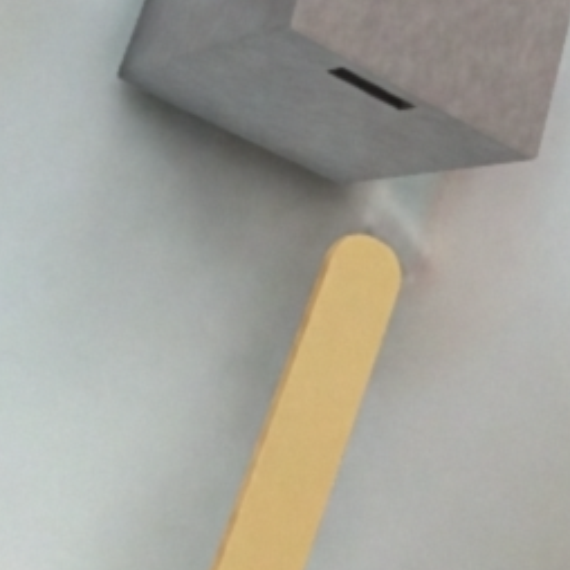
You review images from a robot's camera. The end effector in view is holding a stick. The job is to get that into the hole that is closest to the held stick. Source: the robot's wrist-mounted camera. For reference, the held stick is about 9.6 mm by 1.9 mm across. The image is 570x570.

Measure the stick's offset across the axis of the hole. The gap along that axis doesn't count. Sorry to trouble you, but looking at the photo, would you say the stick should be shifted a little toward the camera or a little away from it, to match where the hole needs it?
toward
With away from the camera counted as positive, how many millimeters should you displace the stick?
-6.7 mm
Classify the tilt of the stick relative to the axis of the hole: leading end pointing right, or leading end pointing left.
right
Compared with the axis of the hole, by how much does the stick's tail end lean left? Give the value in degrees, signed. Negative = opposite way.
4
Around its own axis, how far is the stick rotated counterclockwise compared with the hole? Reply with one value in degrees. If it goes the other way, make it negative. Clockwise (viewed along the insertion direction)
3
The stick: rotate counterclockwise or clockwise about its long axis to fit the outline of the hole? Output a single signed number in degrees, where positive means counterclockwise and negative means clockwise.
-3
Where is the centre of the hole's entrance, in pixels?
(371, 89)
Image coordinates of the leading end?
(374, 240)
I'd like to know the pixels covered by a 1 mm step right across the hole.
8.9
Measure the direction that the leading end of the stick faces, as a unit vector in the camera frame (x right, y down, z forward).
[0.29, -0.87, 0.40]
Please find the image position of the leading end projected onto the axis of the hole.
(334, 214)
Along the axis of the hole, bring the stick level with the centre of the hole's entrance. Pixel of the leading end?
(408, 119)
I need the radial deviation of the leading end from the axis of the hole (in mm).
8.4
